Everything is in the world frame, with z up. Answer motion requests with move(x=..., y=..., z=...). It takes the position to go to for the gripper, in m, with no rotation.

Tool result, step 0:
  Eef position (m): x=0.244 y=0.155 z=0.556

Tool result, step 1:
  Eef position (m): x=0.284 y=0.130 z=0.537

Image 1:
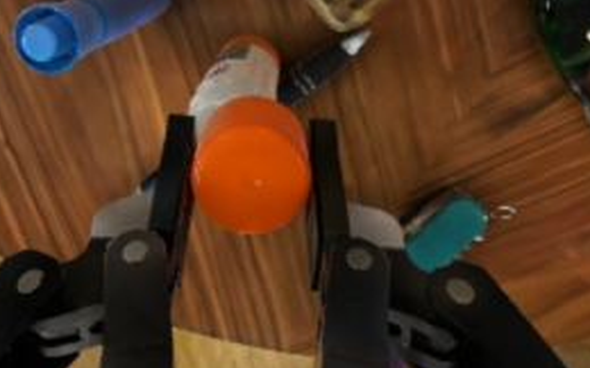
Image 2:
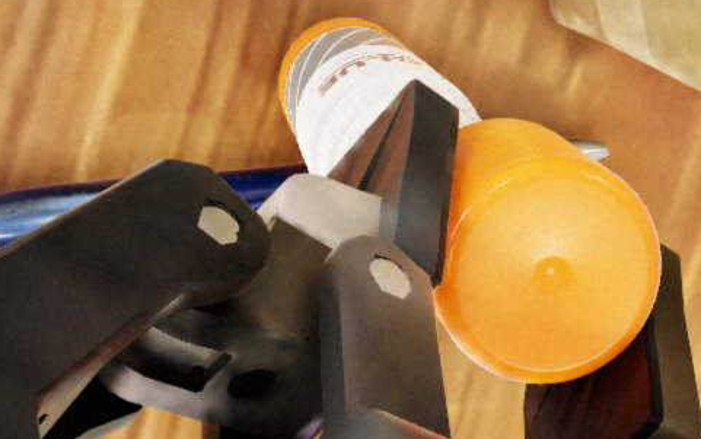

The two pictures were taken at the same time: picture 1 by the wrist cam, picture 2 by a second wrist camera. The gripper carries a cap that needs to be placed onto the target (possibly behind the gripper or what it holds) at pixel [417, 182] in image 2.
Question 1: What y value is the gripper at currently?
0.130

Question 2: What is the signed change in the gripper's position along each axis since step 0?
x=0.040 y=-0.025 z=-0.019
